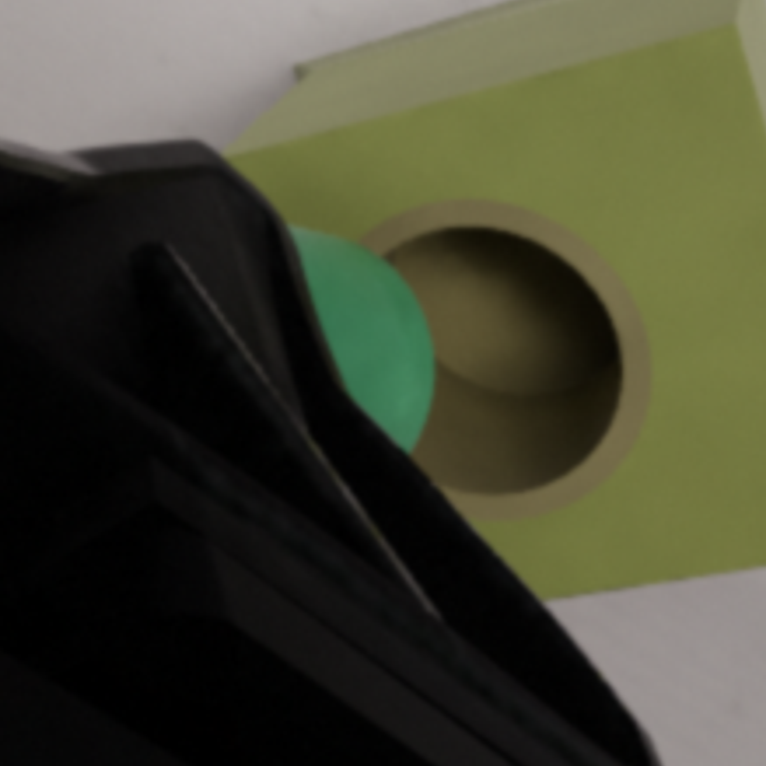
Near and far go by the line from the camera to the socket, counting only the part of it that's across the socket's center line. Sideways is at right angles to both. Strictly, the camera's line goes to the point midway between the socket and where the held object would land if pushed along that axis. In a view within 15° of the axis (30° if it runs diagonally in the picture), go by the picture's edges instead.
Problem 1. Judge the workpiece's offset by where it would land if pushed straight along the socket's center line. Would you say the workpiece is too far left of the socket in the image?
Yes
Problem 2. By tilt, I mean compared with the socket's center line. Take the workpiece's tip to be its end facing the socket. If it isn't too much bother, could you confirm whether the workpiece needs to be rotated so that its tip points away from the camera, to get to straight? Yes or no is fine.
No
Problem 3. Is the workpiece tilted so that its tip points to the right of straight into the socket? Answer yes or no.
yes
